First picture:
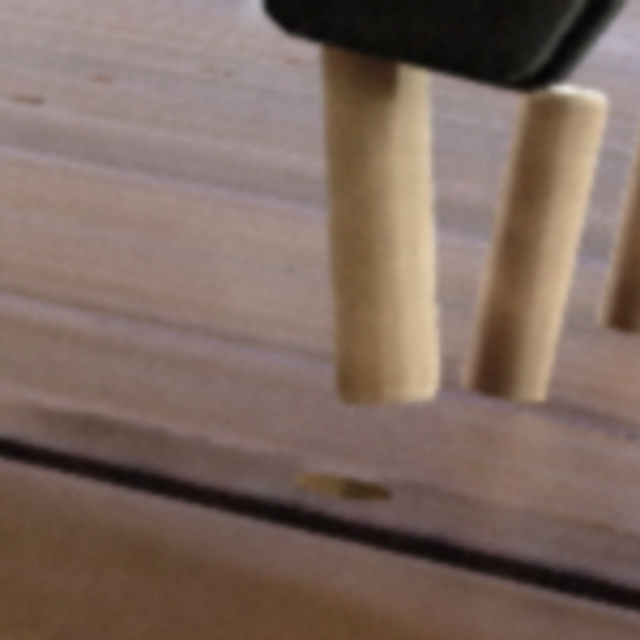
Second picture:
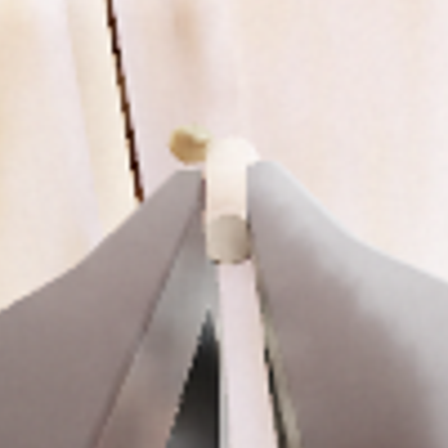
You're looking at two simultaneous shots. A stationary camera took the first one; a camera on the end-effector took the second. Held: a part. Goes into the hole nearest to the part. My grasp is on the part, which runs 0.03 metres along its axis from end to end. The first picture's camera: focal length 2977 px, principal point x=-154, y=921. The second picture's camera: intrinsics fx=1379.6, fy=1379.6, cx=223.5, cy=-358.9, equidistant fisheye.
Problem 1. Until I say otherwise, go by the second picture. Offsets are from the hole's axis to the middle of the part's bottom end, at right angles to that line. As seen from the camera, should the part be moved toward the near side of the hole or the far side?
far

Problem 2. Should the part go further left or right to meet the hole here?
left

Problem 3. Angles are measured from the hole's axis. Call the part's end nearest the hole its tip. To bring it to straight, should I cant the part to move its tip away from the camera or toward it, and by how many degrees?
Tip toward the camera, 16°

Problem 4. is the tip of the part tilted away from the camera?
yes

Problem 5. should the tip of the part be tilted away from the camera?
no
